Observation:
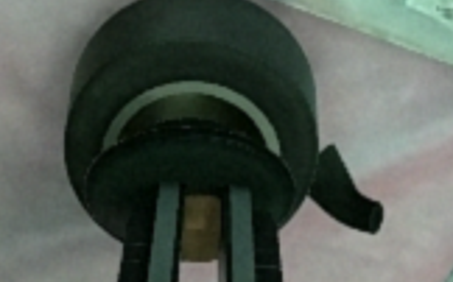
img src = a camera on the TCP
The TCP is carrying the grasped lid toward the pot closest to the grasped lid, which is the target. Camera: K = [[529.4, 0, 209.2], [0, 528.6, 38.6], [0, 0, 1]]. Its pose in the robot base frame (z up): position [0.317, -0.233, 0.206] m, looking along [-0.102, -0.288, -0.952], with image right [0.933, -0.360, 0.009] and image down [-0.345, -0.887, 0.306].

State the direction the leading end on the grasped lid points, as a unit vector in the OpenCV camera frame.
[0.00, -0.66, 0.75]
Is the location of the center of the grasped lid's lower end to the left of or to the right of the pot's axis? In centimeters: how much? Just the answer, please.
0.00 cm
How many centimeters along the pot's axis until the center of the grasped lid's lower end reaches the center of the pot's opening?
0.94 cm
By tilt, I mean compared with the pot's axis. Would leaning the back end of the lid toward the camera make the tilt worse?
No
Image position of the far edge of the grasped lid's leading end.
[189, 200]
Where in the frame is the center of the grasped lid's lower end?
[191, 162]
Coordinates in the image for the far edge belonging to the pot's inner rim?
[187, 231]
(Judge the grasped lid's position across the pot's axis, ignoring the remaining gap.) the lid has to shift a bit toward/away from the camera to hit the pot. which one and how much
away, 6.6 mm
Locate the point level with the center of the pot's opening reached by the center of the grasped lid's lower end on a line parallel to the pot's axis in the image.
[191, 146]
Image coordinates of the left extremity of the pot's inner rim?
[111, 161]
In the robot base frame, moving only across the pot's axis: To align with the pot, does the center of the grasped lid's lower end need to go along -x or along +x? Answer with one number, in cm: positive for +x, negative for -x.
-0.27
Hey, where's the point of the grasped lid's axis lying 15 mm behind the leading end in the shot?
[189, 206]
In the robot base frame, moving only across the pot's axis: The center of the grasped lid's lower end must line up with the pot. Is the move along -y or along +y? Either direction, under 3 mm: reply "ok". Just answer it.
-y
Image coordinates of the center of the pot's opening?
[191, 164]
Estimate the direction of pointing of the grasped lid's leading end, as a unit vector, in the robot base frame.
[0.16, 0.37, -0.92]
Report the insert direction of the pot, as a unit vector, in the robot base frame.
[0.00, 0.00, -1.00]
